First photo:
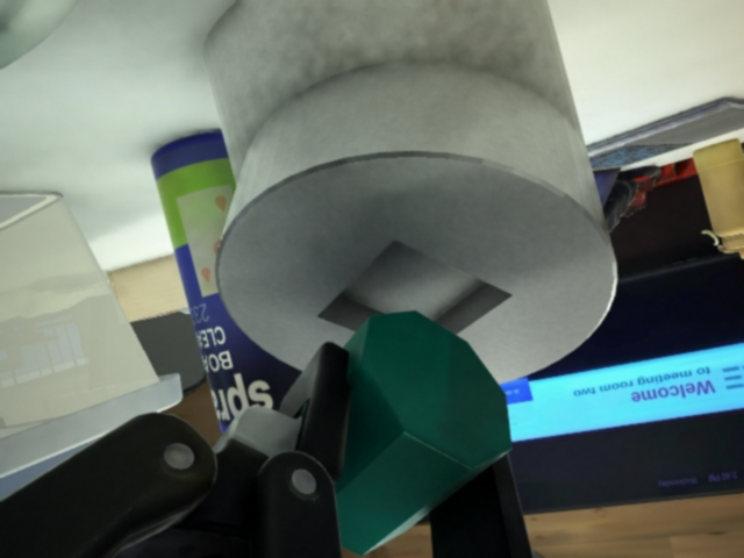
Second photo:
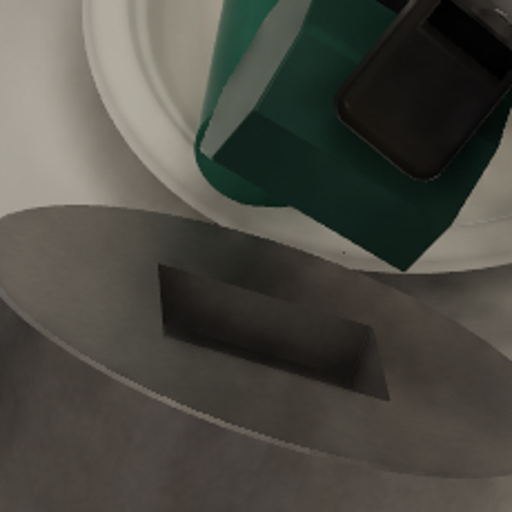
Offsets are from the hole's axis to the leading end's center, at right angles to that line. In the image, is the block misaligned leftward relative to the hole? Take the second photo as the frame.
Yes

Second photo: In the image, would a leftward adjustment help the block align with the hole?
No

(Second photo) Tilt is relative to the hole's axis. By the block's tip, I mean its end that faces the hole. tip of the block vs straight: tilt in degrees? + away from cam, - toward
-15°

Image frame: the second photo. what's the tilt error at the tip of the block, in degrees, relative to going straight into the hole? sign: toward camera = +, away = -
+15°

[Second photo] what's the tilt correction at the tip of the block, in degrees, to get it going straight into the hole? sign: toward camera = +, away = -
-15°

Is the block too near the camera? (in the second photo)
No

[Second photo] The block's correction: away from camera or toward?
Toward the camera.

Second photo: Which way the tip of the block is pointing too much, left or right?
It points too much to the left.
